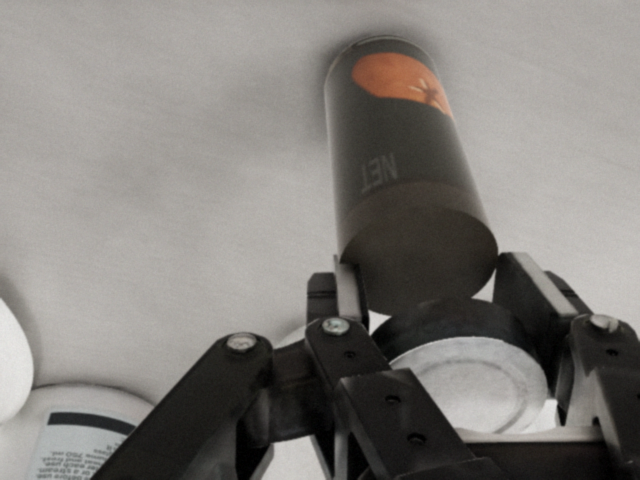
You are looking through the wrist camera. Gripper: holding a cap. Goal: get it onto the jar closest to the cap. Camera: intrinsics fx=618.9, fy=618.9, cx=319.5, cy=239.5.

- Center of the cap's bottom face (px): (444, 360)
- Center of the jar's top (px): (417, 267)
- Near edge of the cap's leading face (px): (431, 300)
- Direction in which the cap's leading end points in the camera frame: [-0.04, -0.60, 0.80]
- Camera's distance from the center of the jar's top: 15.8 cm
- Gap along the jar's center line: 22.2 mm
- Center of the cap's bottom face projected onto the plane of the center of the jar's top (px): (428, 290)
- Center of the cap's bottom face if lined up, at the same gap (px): (432, 338)

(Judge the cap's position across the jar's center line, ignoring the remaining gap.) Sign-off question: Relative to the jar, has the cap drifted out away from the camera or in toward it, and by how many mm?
Out away from the camera, 9.7 mm

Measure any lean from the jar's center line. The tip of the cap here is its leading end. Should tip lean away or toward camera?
toward

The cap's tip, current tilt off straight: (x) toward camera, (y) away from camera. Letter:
y
